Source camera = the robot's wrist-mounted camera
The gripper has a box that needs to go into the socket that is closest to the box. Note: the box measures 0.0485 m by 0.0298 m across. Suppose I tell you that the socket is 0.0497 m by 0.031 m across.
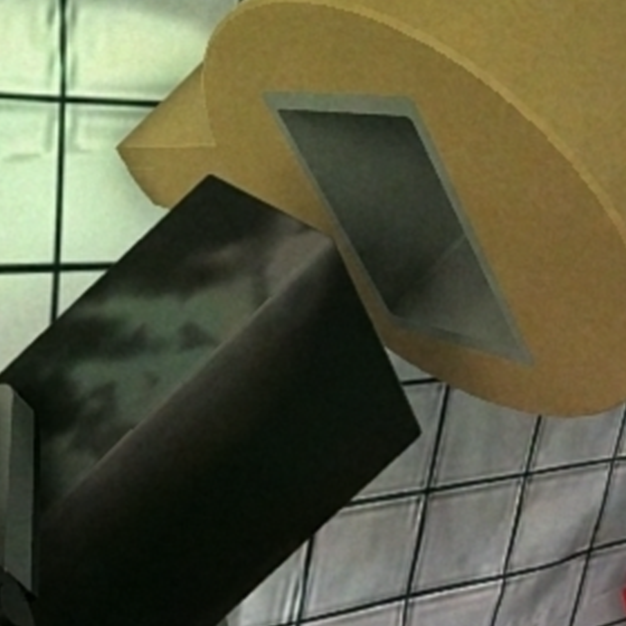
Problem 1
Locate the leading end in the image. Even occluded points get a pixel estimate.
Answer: (323, 305)
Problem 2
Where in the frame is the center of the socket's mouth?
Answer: (399, 230)
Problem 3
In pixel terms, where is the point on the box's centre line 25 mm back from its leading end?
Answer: (208, 413)
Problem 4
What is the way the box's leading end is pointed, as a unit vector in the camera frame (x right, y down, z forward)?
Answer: [0.73, -0.68, 0.01]
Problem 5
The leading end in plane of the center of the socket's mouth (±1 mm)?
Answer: no
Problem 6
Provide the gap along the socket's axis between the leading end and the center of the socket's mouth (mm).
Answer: 21 mm
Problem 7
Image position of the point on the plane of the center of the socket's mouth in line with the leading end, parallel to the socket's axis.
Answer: (410, 214)
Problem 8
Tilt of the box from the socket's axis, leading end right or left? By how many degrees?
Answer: right, 3.2°
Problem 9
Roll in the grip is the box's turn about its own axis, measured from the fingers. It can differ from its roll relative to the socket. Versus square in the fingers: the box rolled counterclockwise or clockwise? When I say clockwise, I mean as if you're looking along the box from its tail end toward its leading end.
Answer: clockwise
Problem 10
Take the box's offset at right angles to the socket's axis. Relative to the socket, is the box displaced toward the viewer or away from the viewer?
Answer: Toward the viewer
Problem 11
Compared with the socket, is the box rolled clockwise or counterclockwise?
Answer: clockwise
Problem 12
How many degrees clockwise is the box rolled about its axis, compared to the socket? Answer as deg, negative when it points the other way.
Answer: +10.2
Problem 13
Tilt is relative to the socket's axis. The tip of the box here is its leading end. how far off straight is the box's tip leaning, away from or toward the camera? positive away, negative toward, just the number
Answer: -5.2°
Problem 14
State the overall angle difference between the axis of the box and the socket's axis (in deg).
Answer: 6.1°
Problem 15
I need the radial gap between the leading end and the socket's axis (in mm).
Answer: 7 mm
